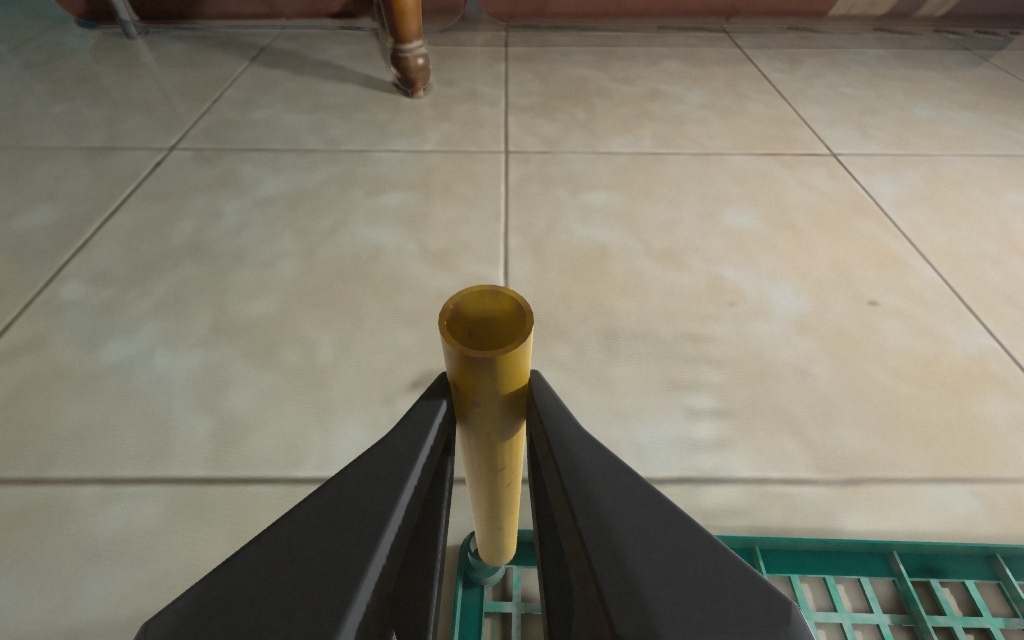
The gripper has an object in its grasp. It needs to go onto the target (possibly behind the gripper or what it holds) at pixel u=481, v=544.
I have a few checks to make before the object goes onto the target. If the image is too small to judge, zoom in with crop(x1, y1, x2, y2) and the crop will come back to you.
crop(430, 500, 530, 600)
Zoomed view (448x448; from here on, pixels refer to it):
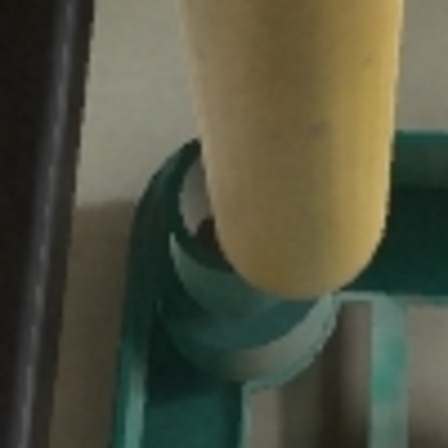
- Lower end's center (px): [299, 203]
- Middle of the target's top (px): [232, 197]
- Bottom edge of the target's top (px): [229, 273]
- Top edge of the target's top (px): [235, 124]
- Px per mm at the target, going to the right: 8.7
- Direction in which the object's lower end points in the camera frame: [-0.01, 0.64, 0.76]

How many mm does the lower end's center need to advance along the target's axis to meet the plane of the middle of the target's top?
Unclear when looking along the axis: probably 0 to 7 mm. A look from the side would help.
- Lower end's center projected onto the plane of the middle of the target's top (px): [300, 209]
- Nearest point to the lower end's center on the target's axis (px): [231, 191]

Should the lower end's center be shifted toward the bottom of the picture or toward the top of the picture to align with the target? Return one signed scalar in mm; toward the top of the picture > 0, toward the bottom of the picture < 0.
+1.2
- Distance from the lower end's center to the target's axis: 7.9 mm
